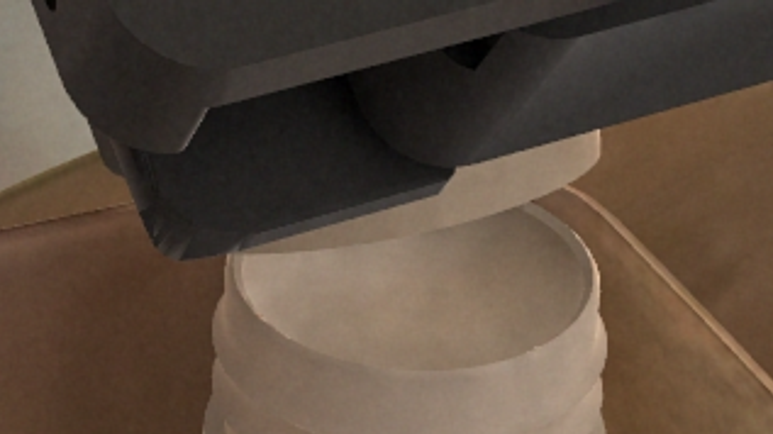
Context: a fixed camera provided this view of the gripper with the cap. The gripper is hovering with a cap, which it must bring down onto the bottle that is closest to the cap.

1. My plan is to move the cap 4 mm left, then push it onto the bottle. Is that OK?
Not yet. That move goes the wrong way. Swing the cap's tail end 13° right and 18° closer to the camera, pivoting on its lower end. Move the cap 4 mm right. Then guide it straight on.
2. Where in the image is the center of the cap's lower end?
[378, 186]
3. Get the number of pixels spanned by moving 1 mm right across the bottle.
10.9
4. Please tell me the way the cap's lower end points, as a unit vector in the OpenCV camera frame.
[0.16, 0.93, 0.34]
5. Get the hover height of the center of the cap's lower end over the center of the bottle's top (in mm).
9 mm
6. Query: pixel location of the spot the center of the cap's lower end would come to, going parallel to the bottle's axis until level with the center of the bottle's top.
[374, 270]
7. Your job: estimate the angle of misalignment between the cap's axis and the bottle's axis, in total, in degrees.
22°
